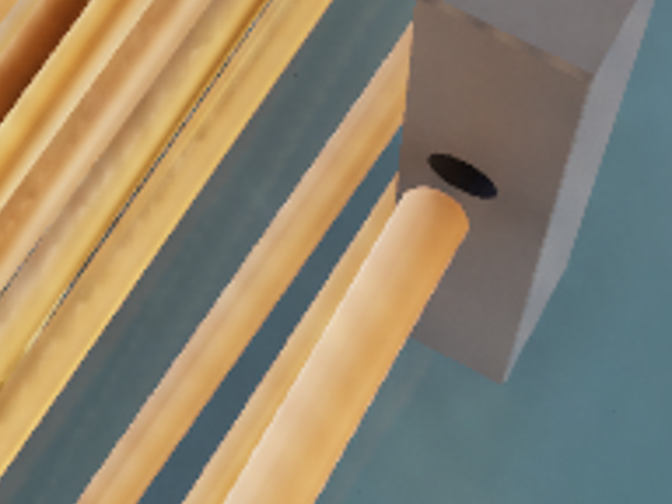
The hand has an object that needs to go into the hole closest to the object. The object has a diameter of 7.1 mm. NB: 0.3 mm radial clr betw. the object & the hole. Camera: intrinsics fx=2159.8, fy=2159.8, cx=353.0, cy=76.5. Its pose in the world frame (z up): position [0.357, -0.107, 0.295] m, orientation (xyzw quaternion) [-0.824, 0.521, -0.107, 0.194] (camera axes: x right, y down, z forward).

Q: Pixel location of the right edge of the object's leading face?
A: (469, 227)
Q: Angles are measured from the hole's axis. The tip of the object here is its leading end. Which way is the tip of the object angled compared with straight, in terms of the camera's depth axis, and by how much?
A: Away from the camera, 13.3°
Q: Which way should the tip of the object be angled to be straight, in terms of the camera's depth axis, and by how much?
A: Toward the camera, 13.3°
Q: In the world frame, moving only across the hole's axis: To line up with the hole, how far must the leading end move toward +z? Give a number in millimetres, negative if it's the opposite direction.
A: 0.6
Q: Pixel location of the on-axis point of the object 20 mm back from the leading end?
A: (348, 364)
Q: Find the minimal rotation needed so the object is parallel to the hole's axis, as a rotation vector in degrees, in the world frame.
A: [-1, -13, -2]
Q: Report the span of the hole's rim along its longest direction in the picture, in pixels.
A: 79
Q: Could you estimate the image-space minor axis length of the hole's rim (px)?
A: 28
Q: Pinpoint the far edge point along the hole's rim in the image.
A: (455, 188)
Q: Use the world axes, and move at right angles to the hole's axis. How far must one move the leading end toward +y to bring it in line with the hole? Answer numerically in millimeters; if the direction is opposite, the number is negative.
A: -0.7
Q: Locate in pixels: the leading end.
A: (437, 209)
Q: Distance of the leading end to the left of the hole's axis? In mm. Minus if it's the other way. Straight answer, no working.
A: 0.5
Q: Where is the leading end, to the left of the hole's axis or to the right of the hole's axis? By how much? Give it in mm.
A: 0.5 mm left
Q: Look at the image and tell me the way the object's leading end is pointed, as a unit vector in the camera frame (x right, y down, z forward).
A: [0.44, -0.69, 0.57]
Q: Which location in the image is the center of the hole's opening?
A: (462, 176)
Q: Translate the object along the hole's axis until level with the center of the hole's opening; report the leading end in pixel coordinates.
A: (456, 175)
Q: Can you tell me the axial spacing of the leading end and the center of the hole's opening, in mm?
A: 4.1
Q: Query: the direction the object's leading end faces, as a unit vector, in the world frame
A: [0.97, -0.01, -0.23]
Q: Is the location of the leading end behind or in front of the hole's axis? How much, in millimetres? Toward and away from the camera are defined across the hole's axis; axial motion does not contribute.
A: 0.7 mm behind
